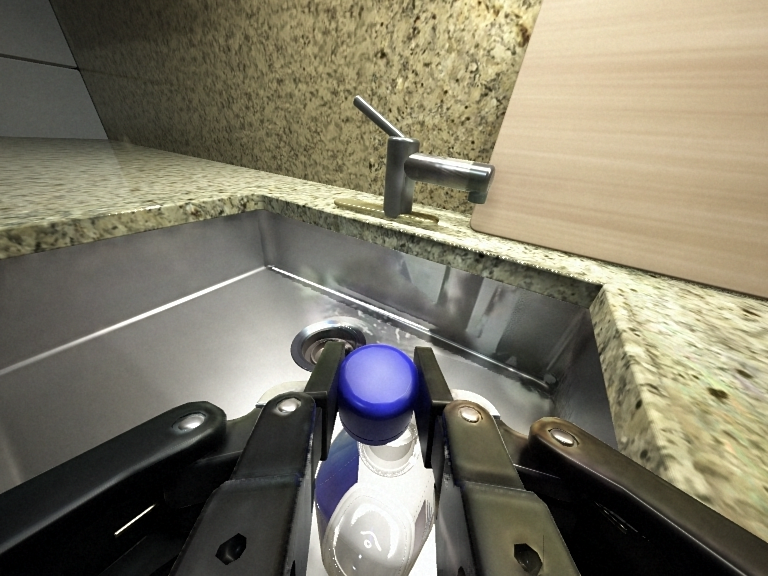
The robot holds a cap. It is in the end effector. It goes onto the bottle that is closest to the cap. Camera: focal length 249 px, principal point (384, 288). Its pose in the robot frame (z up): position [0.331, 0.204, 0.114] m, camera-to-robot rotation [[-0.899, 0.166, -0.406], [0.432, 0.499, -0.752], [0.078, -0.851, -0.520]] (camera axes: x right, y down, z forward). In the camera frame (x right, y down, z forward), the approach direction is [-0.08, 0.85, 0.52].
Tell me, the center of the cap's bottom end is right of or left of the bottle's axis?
Left
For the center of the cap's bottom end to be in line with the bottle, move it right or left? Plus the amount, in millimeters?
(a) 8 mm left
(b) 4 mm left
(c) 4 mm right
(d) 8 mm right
d
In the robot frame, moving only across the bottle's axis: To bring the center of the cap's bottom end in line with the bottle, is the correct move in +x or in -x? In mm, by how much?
9 mm -x
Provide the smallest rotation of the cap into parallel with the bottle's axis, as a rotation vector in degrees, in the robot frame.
[4, -2, 0]
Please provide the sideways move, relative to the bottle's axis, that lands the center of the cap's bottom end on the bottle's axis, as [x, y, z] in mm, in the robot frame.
[-9.2, 0.5, 0.0]
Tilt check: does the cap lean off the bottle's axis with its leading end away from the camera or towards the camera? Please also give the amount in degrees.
4° away
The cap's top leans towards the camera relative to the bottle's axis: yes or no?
Yes
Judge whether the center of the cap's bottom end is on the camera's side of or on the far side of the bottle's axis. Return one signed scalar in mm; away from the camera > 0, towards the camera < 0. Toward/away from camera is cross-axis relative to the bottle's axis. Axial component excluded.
-5
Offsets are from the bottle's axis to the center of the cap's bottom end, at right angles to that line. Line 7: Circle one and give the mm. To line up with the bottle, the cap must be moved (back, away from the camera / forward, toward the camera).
Back, away from the camera, 5 mm
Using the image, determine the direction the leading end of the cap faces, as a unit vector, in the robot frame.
[-0.04, -0.07, -1.00]
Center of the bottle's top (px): (393, 415)
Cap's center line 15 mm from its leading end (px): (377, 384)
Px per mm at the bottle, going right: 2.3
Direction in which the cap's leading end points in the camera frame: [-0.07, 0.81, 0.58]
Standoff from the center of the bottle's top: 12 mm
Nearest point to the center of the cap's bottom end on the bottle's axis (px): (396, 398)
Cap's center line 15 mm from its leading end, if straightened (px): (378, 381)
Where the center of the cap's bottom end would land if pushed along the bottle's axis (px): (374, 422)
